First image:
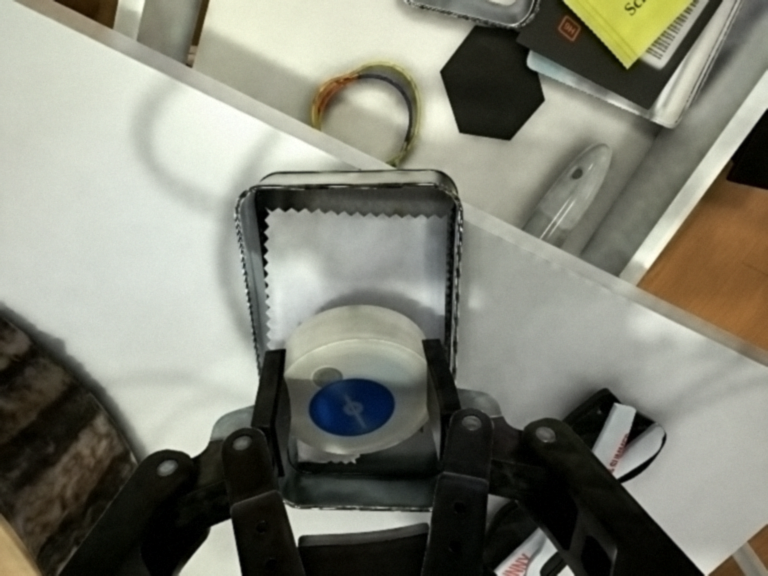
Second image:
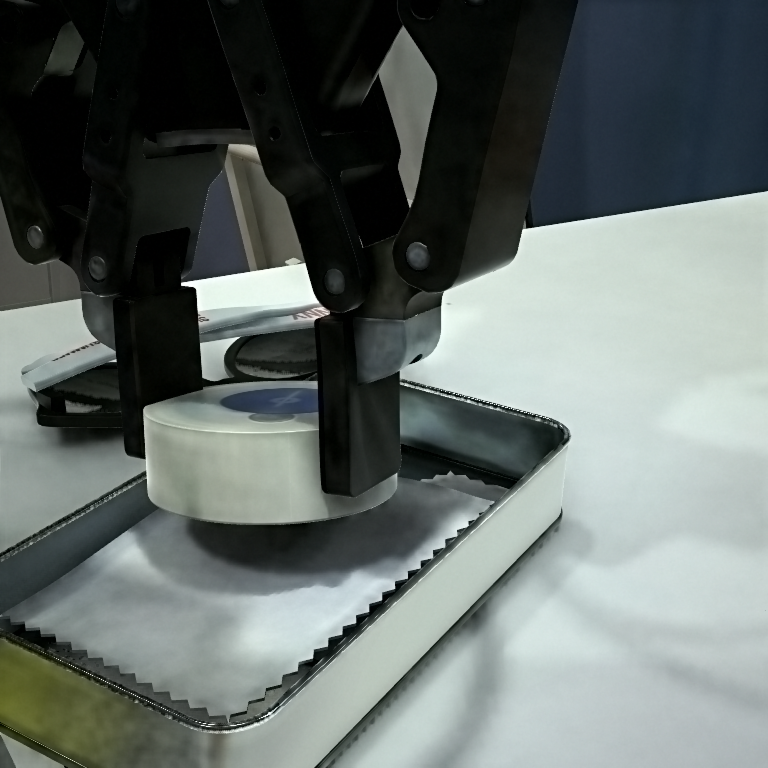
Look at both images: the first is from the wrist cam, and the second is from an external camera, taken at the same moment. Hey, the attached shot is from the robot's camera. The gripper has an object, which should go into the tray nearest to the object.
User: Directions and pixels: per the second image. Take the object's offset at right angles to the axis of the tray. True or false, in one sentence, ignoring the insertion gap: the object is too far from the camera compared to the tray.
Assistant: False, it is not too far from the camera.
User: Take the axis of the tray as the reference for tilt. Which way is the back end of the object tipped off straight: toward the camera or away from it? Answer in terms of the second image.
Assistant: The back end is tipped away from the camera.
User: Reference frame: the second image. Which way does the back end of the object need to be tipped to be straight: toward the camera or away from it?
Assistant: The back end needs to be tipped toward the camera.
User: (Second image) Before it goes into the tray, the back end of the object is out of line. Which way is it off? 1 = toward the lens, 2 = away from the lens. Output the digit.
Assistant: 2
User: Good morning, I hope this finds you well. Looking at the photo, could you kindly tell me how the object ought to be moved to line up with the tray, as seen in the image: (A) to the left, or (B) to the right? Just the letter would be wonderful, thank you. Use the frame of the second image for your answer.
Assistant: B
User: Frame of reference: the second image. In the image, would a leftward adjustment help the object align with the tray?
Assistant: No
